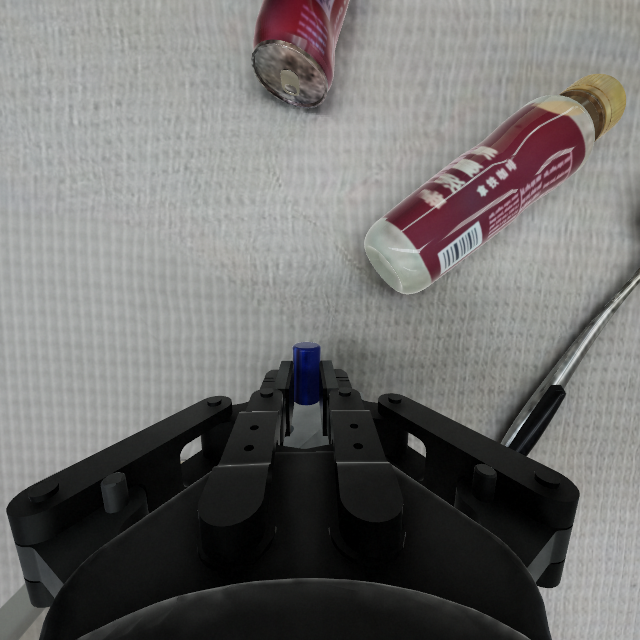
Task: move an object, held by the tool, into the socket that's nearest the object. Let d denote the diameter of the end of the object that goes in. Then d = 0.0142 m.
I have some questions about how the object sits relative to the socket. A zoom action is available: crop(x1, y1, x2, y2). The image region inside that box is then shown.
crop(220, 300, 430, 510)
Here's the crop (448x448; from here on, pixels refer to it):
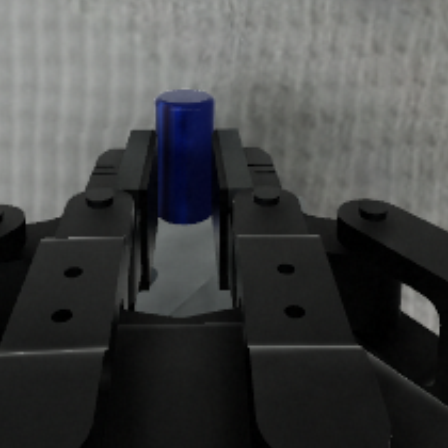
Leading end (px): [184, 211]
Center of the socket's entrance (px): [122, 282]
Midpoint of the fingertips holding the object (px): [185, 177]
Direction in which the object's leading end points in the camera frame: [-0.01, 0.98, 0.19]
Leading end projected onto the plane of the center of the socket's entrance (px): [198, 279]
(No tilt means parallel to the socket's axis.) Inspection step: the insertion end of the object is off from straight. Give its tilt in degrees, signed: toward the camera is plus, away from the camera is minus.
-8.3°
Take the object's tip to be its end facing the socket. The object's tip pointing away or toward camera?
away
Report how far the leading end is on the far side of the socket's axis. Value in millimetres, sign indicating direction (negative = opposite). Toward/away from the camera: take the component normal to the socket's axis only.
-10
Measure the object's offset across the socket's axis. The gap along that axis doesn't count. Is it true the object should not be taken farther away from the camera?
No
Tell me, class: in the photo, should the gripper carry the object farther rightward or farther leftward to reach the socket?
It should carry it farther leftward.
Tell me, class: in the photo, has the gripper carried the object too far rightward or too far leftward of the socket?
It has carried it too far rightward.
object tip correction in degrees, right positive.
10.1
